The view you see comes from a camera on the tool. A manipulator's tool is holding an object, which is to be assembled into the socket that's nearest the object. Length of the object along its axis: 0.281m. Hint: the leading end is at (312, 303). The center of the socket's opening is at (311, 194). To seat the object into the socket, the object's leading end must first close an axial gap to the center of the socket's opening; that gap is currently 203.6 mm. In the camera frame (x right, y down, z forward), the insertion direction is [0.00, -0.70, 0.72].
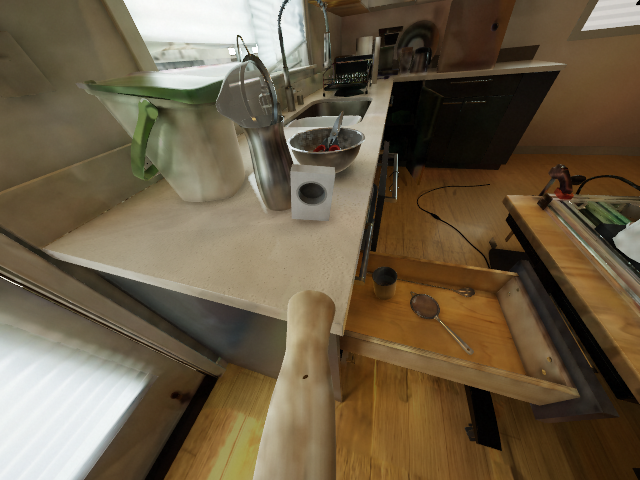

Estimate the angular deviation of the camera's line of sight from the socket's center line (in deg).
31

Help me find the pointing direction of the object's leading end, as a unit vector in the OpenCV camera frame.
[0.03, -0.47, 0.88]

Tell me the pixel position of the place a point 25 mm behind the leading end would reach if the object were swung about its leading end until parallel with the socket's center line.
(311, 329)

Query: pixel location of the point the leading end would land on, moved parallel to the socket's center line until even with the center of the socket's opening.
(315, 194)

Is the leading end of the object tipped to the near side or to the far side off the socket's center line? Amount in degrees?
16° to the far side

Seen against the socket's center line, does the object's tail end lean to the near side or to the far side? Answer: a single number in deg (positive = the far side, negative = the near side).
-16

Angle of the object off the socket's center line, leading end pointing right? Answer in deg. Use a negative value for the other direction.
3

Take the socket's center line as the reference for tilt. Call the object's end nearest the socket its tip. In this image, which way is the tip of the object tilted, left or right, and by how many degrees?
Right, 3 degrees
